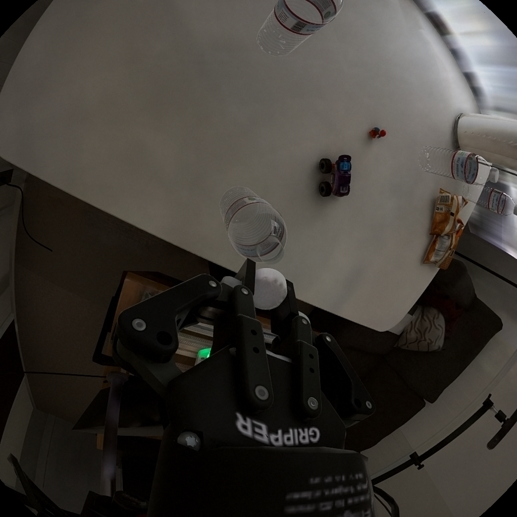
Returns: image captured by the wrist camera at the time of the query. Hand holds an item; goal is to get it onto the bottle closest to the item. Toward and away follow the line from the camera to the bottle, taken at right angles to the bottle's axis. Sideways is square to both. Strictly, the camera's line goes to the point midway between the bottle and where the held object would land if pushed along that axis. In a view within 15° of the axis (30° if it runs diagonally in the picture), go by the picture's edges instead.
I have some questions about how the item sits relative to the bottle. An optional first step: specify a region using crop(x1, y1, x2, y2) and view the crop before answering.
crop(170, 220, 290, 340)
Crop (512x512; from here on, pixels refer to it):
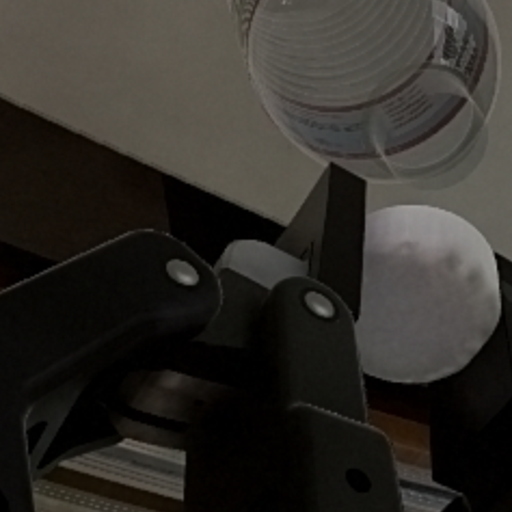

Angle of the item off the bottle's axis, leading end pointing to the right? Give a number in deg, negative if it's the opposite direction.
+13

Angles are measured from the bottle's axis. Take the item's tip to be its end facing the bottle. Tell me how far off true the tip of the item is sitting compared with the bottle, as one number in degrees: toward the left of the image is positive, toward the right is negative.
-13°

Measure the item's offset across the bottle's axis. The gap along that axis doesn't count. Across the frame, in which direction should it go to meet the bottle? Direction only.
right

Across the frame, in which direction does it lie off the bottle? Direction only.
left

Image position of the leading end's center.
[410, 278]

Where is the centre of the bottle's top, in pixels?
[437, 143]

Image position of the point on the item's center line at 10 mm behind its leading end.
[411, 314]

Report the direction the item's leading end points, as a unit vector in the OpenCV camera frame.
[0.01, -0.46, 0.89]

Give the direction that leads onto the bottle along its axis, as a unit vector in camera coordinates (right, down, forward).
[-0.24, -0.45, 0.86]

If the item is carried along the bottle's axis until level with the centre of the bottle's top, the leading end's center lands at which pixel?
[349, 155]
